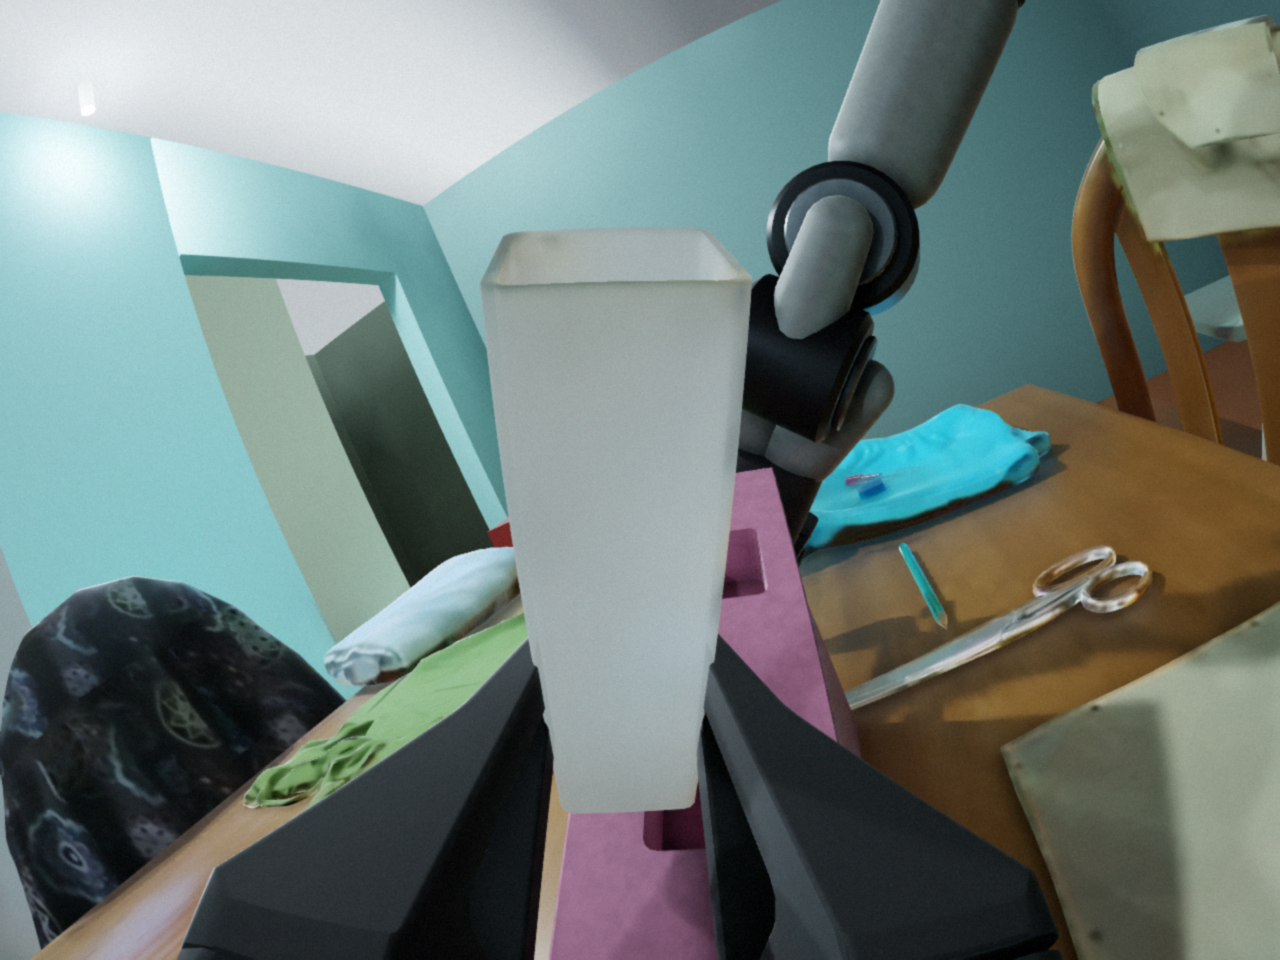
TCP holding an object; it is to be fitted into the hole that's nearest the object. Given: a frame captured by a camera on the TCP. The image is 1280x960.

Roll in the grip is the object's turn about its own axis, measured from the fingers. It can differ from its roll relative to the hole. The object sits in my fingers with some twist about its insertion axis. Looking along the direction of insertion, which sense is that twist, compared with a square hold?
Counterclockwise
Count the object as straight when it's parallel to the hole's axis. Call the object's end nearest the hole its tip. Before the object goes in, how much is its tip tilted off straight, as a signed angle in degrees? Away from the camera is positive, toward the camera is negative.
+7°
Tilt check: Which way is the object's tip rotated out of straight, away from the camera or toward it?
The tip is rotated 7° away from the camera.
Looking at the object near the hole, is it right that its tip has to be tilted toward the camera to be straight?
Yes
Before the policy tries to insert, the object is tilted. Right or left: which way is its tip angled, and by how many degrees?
Left, 10 degrees
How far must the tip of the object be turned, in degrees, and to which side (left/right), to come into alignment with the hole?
10 degrees, right
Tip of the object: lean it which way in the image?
Right
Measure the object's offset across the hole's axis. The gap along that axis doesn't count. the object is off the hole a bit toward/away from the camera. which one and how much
away, 7.7 mm
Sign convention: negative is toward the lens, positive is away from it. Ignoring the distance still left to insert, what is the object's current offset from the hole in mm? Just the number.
7.7
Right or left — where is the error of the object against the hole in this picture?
Left
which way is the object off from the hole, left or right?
left
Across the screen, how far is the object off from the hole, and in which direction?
18.4 mm to the left
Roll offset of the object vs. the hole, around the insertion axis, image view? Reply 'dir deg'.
ccw 7
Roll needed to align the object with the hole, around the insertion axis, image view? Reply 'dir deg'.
cw 7
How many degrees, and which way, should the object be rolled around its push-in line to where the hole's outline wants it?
7° clockwise.
